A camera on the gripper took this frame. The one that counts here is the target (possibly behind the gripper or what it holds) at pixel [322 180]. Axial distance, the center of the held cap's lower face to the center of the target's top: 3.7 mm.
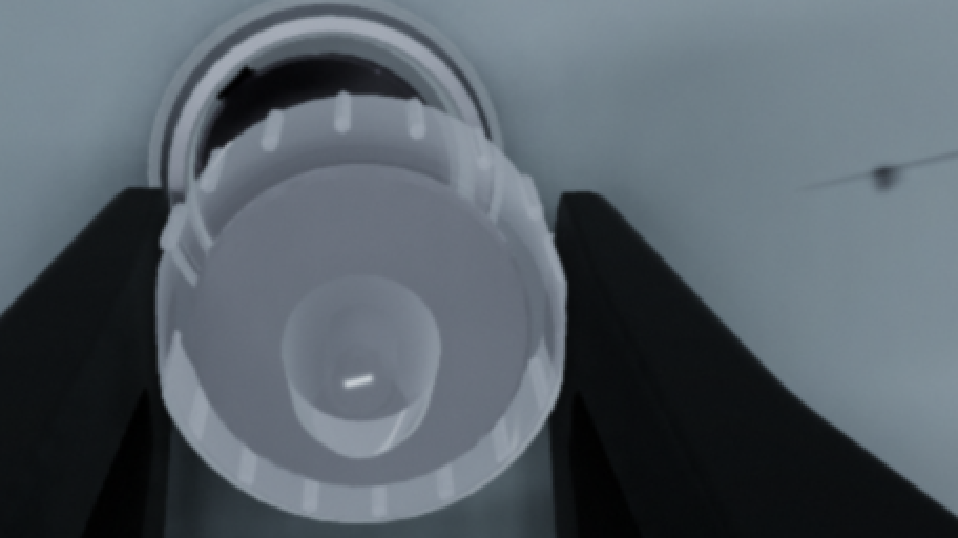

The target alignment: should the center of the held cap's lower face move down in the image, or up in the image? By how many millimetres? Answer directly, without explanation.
up, 8 mm

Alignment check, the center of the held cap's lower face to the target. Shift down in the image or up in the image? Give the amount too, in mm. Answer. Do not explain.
up, 8 mm

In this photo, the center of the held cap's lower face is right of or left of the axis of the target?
right

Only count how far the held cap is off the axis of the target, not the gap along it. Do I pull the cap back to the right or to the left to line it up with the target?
left

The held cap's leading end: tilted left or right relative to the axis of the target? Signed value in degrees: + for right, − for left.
3

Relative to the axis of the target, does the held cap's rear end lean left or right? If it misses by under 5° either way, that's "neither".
neither

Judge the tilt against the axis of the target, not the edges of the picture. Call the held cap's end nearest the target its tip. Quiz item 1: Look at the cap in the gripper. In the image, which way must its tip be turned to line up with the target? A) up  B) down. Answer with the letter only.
B

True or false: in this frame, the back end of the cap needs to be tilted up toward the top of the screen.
True

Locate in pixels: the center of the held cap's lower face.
(361, 283)

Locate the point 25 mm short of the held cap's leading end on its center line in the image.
(360, 425)

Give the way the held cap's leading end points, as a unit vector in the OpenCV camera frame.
[-0.05, -0.30, 0.95]

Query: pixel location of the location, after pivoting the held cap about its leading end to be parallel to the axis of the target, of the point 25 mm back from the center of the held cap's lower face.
(385, 352)

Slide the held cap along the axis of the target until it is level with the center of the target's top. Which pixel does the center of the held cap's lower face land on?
(359, 275)
